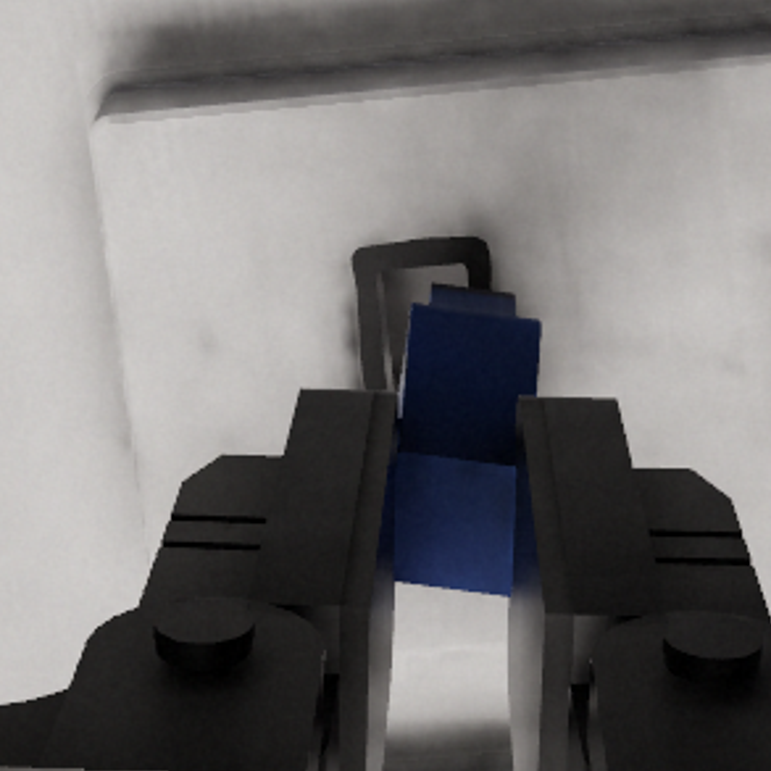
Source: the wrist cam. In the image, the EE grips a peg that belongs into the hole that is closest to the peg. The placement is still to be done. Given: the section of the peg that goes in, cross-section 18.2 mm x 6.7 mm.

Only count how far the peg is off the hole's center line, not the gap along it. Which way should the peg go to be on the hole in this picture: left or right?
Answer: left
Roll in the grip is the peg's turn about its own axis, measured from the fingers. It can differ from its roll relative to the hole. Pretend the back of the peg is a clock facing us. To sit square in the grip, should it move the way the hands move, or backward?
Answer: It should move backward, 6°.
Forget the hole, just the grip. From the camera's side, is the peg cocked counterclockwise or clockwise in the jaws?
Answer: clockwise
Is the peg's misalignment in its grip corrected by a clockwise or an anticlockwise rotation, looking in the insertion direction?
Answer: Anticlockwise
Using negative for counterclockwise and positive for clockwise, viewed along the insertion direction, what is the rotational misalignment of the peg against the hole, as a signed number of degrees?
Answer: +13°
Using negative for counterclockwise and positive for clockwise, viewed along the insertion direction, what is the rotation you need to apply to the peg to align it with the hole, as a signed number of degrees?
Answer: -13°
